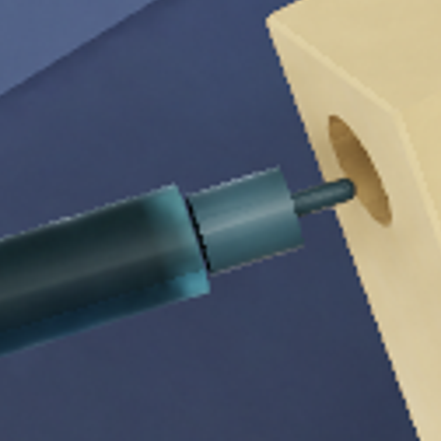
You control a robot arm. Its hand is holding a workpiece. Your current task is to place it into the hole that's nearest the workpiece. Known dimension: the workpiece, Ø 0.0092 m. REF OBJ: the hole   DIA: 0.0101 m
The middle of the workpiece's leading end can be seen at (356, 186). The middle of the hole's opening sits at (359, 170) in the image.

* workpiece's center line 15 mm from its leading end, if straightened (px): (195, 270)
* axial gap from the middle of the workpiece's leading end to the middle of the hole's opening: 0.4 mm
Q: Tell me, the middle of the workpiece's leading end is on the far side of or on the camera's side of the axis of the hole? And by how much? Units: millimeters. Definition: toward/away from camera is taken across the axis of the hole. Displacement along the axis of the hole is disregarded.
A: 1.7 mm to the far side
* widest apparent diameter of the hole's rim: 126 px
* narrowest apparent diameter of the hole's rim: 31 px
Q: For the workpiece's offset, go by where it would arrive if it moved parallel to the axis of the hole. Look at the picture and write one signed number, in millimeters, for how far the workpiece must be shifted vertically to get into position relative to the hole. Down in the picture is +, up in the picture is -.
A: -1.0 mm
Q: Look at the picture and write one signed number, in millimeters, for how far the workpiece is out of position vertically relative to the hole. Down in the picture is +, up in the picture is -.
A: +1.0 mm
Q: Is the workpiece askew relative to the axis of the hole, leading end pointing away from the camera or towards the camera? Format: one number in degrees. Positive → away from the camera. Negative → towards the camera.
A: -9
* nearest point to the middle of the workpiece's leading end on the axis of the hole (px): (355, 173)
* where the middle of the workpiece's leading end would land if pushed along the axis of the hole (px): (360, 183)
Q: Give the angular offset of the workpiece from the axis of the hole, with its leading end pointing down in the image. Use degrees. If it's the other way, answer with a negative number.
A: 10
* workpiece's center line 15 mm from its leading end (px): (179, 241)
